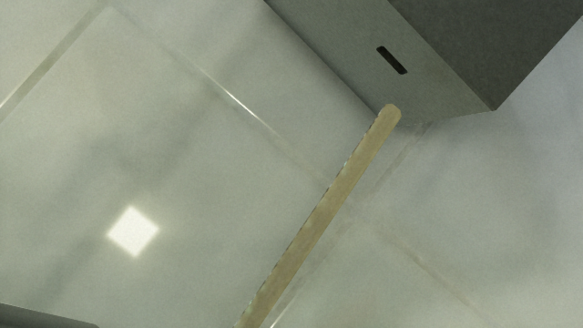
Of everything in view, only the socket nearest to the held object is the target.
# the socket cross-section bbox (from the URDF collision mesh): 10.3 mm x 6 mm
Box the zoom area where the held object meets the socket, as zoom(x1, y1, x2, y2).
zoom(280, 30, 470, 220)
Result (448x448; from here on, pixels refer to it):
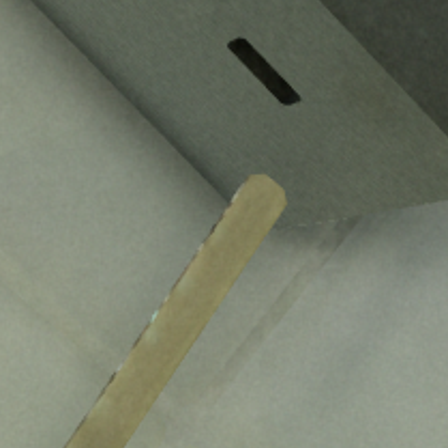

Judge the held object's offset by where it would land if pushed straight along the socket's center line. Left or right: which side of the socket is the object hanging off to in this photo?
right

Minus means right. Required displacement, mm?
9 mm

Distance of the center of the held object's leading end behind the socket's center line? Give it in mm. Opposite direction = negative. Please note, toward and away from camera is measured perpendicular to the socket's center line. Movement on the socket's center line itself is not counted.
-1

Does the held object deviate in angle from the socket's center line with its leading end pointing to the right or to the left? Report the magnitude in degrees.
8.4° left

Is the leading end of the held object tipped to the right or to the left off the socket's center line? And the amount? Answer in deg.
8.4° left

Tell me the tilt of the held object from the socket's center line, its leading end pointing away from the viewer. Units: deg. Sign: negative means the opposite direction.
1.0
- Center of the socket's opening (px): (263, 71)
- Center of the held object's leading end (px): (272, 182)
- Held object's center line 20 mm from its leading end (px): (174, 325)
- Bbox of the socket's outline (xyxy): [225, 34, 303, 107]
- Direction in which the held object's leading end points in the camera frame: [0.57, -0.81, 0.14]
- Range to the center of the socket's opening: 16.6 cm
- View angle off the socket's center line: 69.7°
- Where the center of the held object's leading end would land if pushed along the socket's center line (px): (325, 125)
